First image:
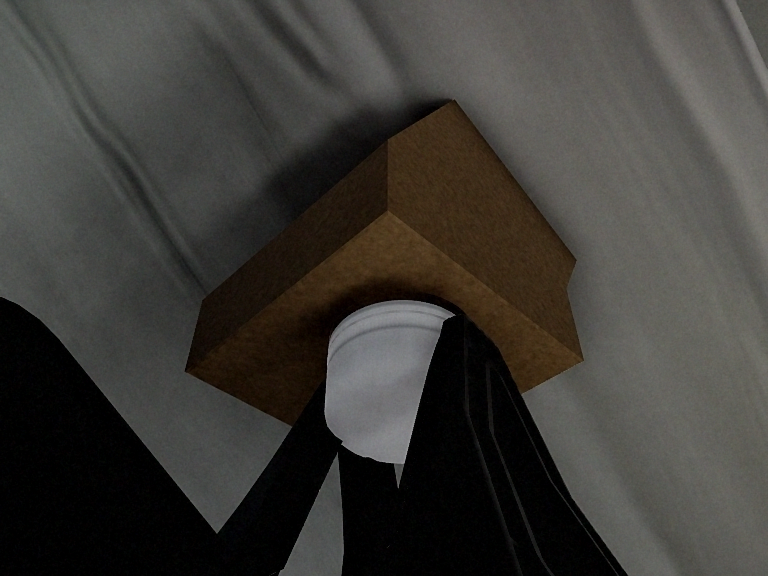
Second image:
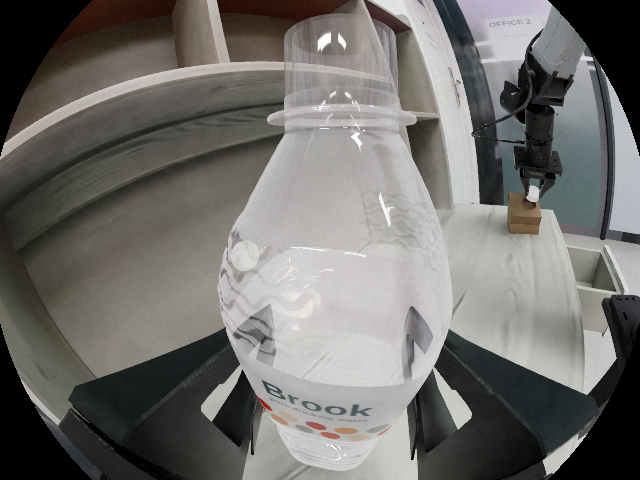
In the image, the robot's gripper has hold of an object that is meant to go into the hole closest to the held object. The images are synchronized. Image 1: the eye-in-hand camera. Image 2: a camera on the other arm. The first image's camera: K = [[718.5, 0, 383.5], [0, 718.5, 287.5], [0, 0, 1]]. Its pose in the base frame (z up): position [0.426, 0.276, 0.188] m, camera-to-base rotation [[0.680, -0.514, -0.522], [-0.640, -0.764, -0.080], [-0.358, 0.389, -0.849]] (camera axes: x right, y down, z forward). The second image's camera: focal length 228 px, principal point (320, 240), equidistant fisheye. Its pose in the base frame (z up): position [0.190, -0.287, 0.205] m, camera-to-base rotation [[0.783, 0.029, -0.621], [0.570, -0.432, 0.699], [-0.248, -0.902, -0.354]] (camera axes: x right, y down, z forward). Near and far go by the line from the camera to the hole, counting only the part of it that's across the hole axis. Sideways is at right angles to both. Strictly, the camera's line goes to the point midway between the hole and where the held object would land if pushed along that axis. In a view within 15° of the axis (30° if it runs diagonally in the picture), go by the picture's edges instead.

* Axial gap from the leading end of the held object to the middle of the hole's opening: 12.2 mm
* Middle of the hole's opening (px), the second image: (528, 203)
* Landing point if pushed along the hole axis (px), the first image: (400, 309)
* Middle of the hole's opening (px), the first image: (402, 342)
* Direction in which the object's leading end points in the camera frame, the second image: [0.49, 0.58, 0.65]
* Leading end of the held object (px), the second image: (532, 196)
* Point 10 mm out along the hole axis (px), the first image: (403, 374)
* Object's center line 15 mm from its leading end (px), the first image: (402, 405)
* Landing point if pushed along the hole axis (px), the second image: (531, 200)
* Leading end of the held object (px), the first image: (401, 349)
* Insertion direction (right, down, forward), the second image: [0.49, 0.58, 0.65]

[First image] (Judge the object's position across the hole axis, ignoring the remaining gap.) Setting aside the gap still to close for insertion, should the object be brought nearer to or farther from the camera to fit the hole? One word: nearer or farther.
farther
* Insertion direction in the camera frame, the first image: [0.00, -0.71, 0.70]
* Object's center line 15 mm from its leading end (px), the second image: (533, 191)
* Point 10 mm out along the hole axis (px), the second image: (529, 200)

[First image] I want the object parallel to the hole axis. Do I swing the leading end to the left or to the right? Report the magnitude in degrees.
0.4° right
